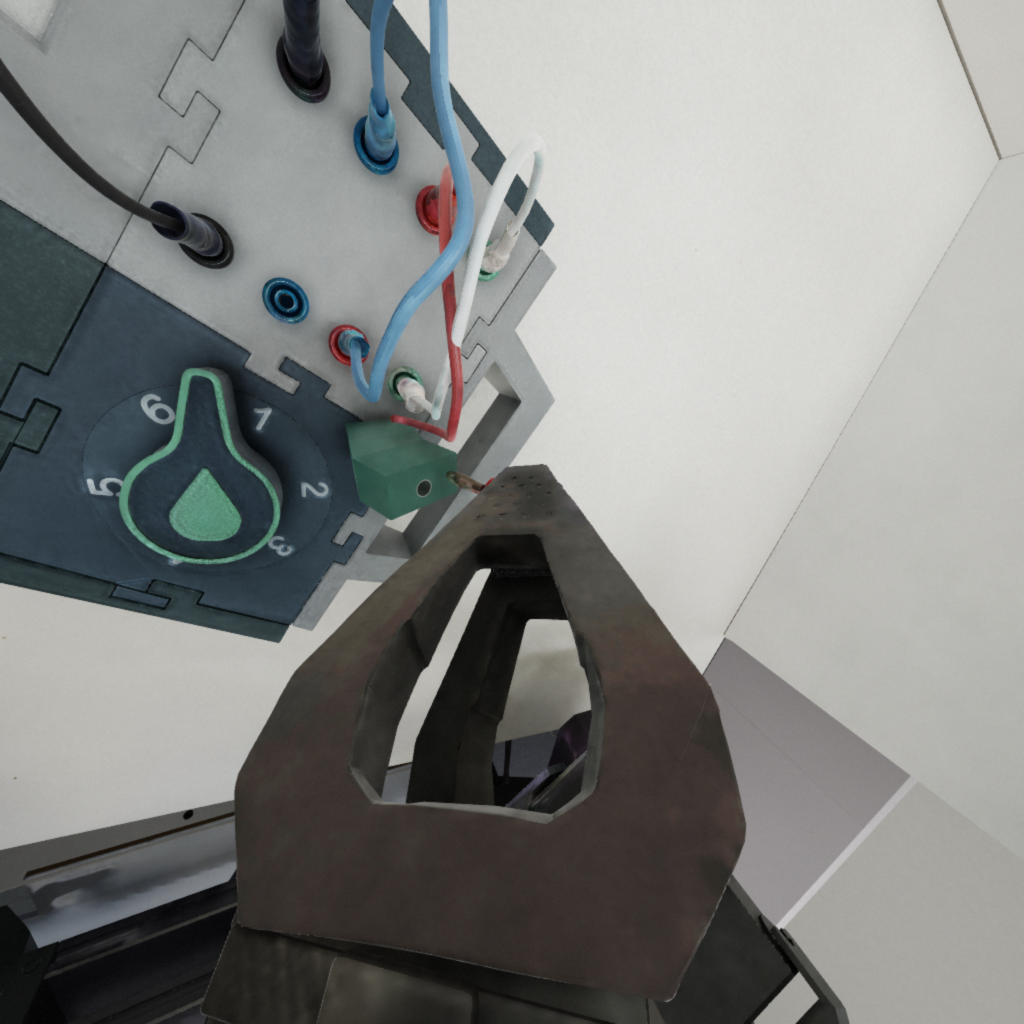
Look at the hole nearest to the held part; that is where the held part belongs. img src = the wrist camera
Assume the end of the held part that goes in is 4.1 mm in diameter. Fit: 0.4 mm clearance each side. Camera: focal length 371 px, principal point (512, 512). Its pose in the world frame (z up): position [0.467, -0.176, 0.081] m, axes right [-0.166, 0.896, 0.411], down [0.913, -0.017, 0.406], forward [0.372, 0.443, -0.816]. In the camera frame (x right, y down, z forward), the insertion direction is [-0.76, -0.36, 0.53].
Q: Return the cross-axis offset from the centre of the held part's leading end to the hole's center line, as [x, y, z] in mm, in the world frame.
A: [4.2, -6.4, 3.1]
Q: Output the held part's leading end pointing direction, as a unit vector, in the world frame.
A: [-0.01, -0.43, -0.90]
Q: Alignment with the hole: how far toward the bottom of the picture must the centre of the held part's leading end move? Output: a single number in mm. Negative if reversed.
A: 7.0
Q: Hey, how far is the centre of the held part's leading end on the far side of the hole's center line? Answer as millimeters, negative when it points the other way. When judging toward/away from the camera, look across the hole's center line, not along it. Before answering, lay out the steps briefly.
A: Leading end at (448, 474), hole at (424, 488)
Gap along the axis ≈ 2.4 mm
Pushed straight in, it lands at (443, 472)
Its miss has a component of 10.3 px further from the camera
Scale that way ≈ 2.37 px/mm
Offset = 10.3 / 2.37 = 4.3 mm
So: 4.3
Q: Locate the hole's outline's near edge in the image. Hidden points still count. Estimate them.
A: (418, 485)
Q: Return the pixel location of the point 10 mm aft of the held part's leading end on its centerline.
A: (471, 485)
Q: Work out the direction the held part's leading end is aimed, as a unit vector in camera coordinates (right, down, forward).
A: [-0.76, -0.37, 0.54]
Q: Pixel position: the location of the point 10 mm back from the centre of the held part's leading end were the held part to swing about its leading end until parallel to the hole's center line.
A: (471, 485)
